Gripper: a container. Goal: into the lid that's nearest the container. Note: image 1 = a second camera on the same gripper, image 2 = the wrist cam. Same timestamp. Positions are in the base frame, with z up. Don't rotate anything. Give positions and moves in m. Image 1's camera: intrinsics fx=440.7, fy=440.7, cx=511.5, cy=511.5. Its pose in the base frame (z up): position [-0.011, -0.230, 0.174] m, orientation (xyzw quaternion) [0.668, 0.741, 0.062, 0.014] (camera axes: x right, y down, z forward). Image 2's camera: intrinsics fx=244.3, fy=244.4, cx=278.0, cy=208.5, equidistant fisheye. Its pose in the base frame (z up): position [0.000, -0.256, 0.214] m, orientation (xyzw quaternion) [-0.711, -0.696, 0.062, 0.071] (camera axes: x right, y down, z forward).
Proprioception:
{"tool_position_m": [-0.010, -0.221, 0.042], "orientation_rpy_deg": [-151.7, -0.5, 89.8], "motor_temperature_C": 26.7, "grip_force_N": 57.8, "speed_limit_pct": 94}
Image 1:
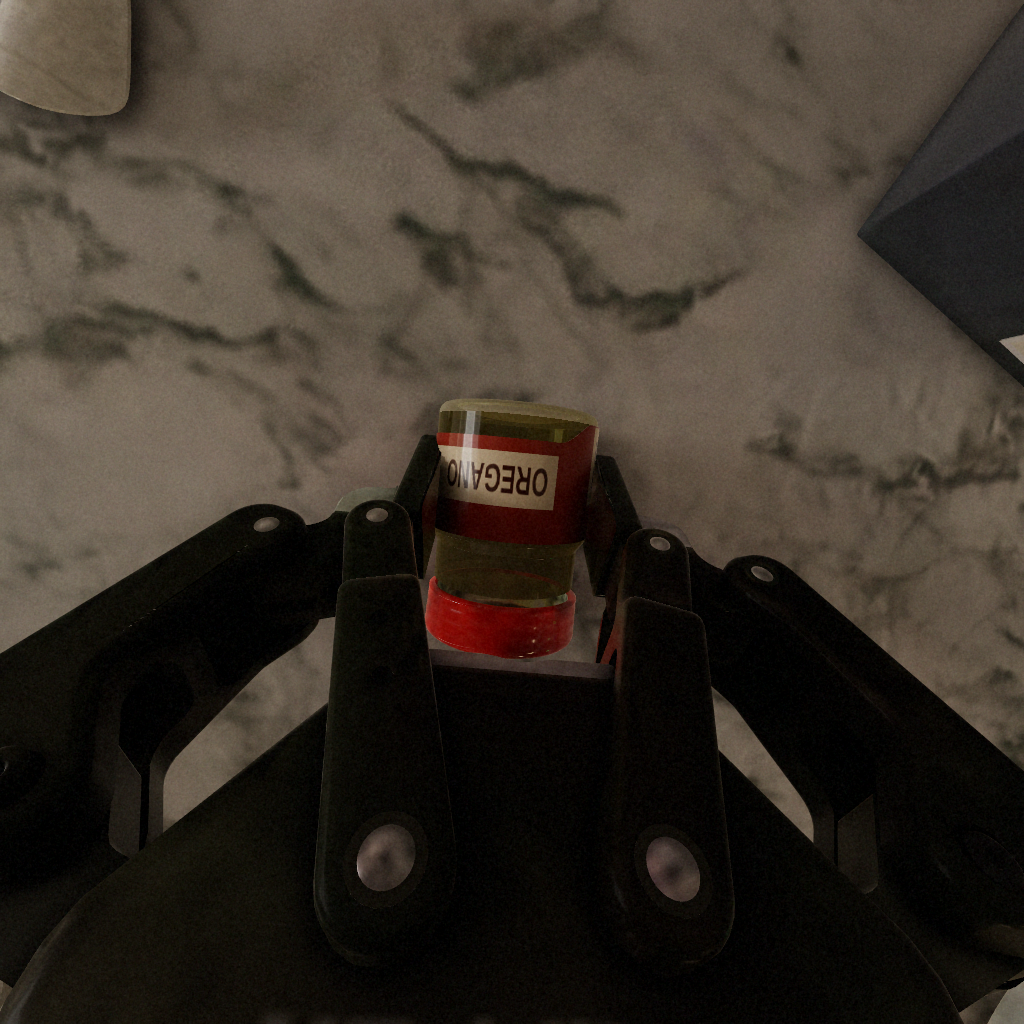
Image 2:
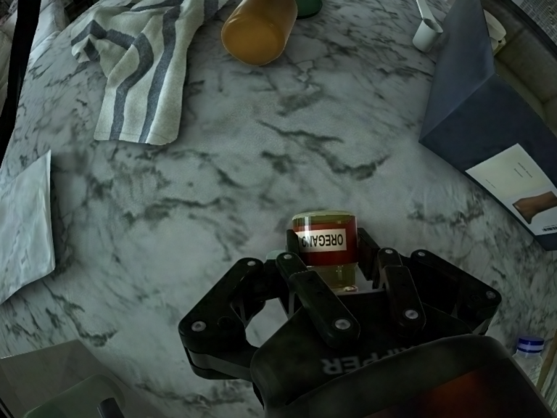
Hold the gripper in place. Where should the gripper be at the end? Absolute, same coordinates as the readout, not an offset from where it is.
[-0.010, -0.221, 0.042]
